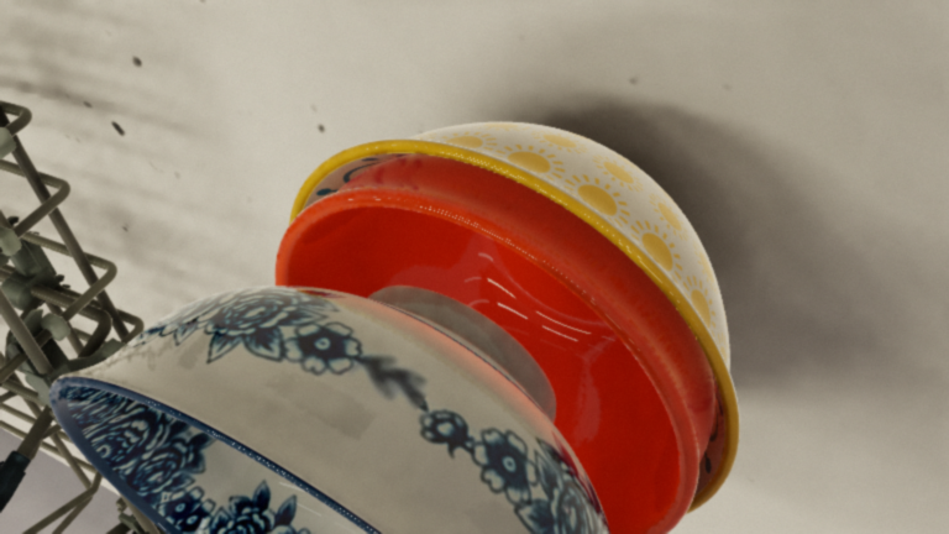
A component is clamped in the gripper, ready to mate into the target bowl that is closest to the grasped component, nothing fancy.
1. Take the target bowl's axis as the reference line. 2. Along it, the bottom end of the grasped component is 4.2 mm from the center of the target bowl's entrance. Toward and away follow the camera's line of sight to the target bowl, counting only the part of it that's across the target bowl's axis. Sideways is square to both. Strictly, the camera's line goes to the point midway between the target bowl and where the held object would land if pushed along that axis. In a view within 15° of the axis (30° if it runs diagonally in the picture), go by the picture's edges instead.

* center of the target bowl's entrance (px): (464, 390)
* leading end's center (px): (461, 357)
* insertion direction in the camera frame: [0.50, -0.63, 0.60]
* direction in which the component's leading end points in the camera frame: [0.50, -0.71, 0.49]
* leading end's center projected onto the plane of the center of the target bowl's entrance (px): (471, 344)
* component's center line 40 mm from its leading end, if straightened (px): (357, 497)

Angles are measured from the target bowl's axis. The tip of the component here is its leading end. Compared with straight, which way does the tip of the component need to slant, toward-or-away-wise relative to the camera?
Away from the camera

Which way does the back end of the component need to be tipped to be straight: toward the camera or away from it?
The back end needs to be tipped toward the camera.

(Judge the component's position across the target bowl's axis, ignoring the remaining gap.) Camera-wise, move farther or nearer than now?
Farther
